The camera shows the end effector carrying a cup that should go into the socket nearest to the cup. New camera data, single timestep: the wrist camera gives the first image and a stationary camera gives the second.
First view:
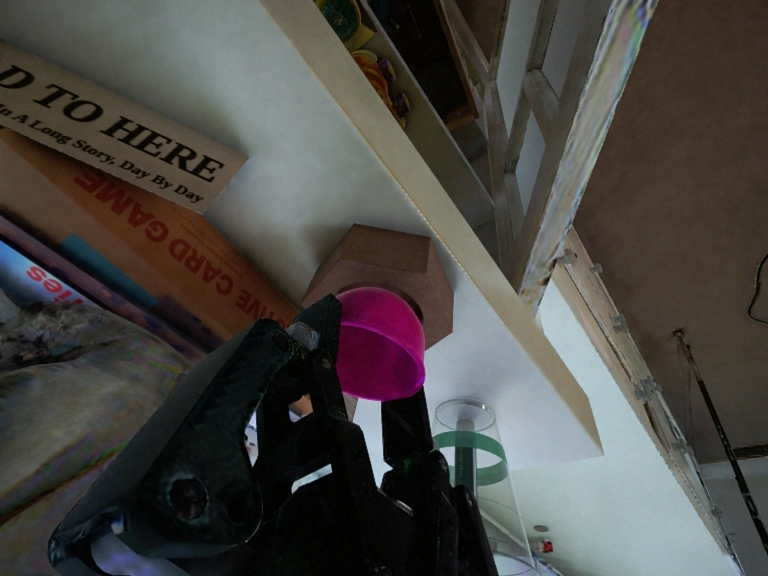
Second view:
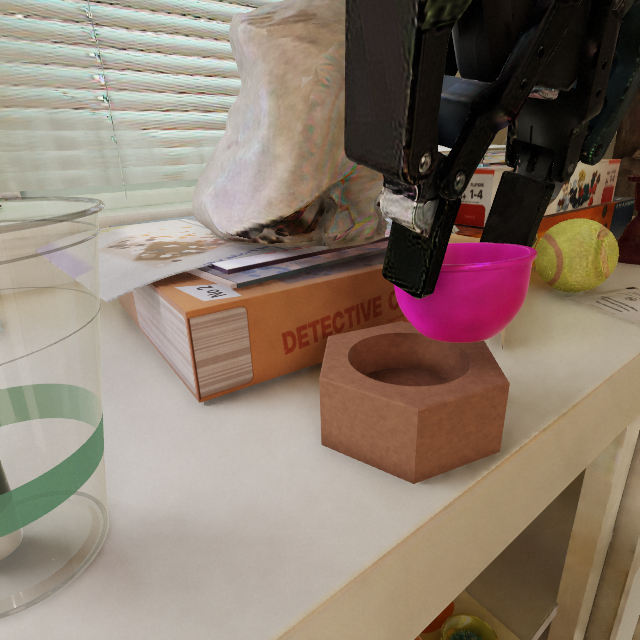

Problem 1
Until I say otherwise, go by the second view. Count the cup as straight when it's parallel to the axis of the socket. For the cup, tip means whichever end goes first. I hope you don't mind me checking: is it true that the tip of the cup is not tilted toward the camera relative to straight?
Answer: No

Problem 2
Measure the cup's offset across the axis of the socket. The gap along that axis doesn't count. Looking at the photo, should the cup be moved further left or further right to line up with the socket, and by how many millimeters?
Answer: Further left, 21 mm

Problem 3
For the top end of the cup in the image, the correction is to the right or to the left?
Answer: right
